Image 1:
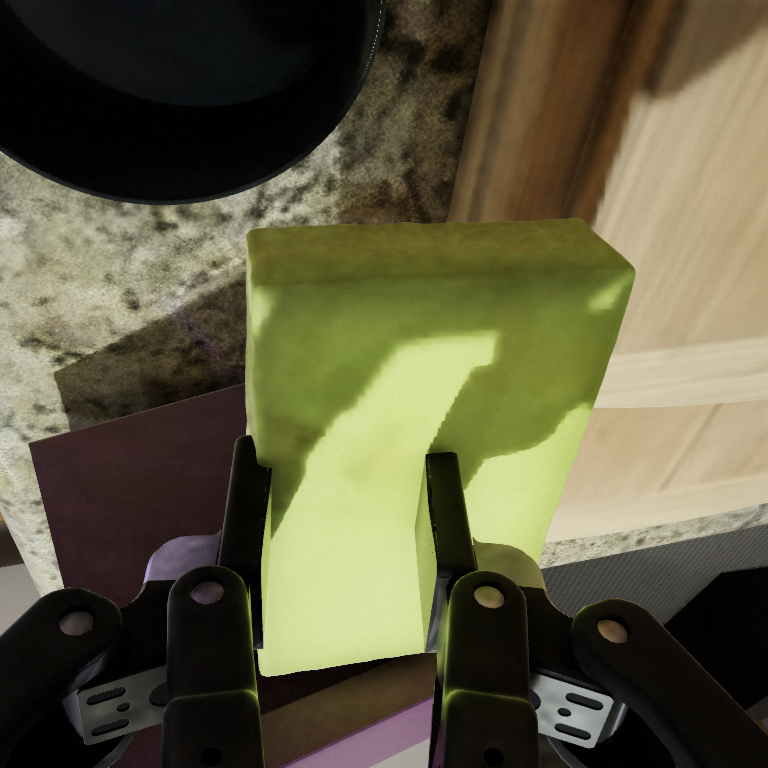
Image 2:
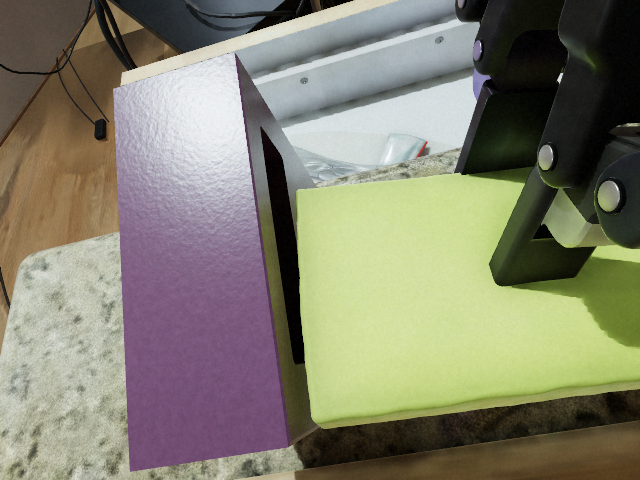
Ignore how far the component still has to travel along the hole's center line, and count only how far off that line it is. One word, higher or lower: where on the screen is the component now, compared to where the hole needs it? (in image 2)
lower
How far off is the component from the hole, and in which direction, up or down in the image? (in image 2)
18.7 mm down
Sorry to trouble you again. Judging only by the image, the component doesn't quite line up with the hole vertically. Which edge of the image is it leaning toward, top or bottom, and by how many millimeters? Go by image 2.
Bottom, 18.7 mm
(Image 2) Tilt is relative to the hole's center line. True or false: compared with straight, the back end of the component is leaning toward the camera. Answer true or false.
false
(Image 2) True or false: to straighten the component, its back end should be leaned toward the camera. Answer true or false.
true
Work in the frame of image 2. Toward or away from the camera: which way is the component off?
Toward the camera
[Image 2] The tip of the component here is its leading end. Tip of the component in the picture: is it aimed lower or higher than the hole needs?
higher
